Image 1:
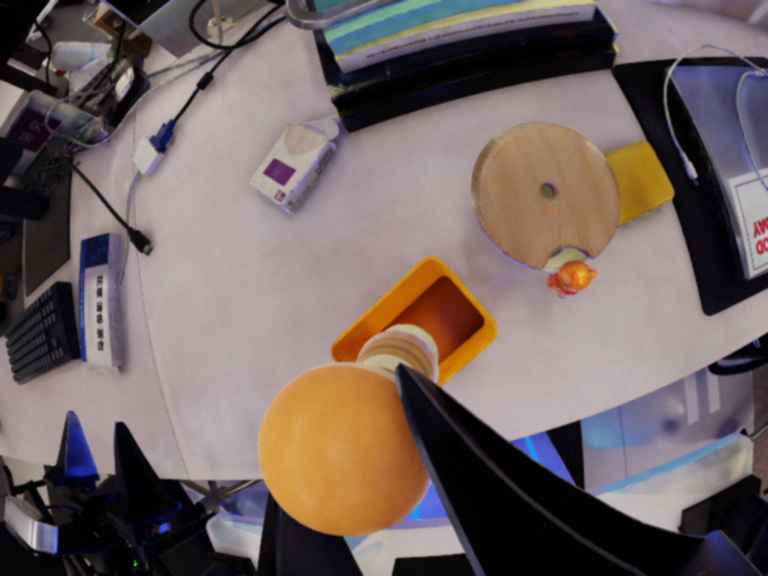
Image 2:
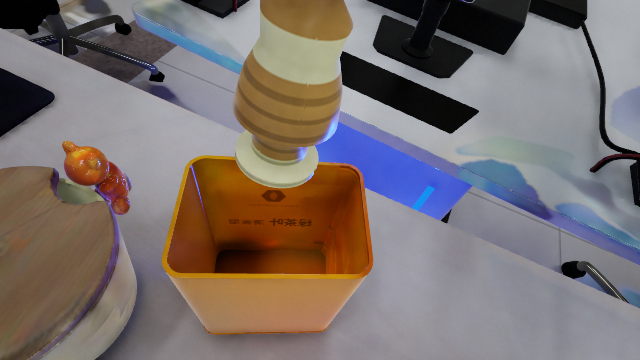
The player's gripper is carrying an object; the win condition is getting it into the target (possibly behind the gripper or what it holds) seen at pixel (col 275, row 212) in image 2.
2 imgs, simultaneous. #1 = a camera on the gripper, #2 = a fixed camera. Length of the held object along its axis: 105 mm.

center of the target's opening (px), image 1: [411, 342]
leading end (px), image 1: [406, 355]
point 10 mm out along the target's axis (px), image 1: [408, 344]
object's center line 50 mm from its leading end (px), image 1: [379, 399]
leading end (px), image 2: [277, 156]
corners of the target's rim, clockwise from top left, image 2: [190, 157], [358, 166], [372, 274], [163, 273]
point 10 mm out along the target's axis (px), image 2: [276, 200]
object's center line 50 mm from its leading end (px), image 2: [306, 20]
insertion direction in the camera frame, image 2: [-0.14, 0.57, 0.81]
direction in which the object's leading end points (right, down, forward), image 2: [-0.24, 0.65, 0.72]
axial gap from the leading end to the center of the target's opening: 34.6 mm
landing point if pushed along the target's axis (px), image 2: [274, 204]
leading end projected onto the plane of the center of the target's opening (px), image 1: [416, 346]

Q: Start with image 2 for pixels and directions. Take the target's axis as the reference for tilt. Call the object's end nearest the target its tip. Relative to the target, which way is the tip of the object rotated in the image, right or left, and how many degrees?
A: Left, 6 degrees

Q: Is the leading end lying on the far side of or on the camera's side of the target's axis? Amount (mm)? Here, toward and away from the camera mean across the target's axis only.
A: far side, 4.0 mm

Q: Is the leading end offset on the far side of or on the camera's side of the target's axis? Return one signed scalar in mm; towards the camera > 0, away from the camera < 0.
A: -4.0

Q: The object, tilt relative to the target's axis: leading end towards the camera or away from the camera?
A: towards

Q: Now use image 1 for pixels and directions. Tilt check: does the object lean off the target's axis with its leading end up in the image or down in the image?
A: up

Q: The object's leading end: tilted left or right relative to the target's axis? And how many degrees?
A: 0 deg

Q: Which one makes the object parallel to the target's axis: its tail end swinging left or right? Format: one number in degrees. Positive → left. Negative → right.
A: 0
